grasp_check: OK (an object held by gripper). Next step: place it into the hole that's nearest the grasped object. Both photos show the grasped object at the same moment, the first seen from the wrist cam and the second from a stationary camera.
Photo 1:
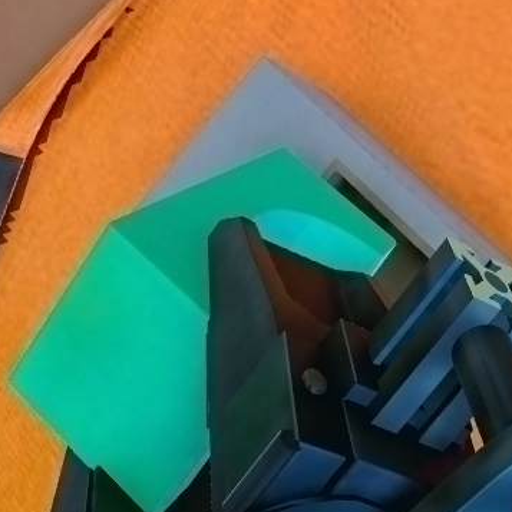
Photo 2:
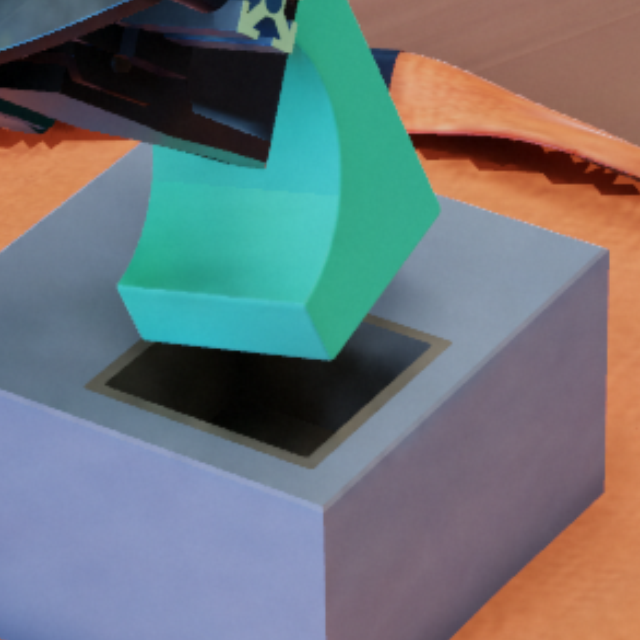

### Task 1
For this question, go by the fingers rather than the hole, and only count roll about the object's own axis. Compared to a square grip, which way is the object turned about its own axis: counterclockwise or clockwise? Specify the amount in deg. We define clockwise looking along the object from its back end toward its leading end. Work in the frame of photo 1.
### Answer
1.2° counterclockwise
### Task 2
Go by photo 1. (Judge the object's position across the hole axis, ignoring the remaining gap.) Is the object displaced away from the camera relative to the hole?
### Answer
Yes
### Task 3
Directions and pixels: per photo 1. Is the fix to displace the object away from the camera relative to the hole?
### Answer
No
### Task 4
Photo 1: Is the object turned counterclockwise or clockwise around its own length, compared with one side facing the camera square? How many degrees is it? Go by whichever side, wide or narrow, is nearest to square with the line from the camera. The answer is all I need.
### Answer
16.6° counterclockwise
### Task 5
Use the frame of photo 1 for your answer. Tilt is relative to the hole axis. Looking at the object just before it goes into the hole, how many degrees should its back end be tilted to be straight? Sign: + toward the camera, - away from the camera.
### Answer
-4.3°
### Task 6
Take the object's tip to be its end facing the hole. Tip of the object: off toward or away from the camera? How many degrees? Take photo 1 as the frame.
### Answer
Away, 4.3°
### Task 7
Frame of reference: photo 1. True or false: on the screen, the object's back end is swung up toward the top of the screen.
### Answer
False
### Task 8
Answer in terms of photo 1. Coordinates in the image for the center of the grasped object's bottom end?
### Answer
[297, 251]
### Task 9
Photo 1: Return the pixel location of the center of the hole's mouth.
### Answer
[336, 275]
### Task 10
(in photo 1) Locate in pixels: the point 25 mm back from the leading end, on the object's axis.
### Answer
[241, 292]
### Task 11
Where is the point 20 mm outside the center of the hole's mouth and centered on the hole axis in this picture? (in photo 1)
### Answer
[295, 269]
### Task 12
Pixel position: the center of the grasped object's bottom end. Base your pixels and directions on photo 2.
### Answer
[293, 277]
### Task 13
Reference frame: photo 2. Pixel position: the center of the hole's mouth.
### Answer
[269, 364]
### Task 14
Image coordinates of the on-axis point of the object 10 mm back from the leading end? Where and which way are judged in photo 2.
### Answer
[265, 218]
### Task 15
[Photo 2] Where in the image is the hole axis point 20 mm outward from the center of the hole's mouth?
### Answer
[265, 231]
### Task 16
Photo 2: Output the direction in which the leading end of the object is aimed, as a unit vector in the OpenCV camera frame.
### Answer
[0.35, 0.75, 0.56]
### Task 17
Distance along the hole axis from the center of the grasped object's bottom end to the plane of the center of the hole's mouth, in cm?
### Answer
1.00 cm
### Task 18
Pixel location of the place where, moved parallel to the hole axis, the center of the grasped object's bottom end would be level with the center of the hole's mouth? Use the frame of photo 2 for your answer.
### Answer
[295, 343]
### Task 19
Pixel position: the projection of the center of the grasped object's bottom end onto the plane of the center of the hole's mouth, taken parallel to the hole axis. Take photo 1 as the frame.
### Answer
[317, 255]
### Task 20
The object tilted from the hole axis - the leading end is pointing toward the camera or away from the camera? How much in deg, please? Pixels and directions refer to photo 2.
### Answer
3.8° away
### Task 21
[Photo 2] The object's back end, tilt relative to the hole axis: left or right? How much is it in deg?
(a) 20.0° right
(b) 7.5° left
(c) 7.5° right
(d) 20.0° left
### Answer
d
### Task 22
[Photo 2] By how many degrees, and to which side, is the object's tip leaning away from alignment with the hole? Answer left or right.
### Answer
20.0 degrees, right
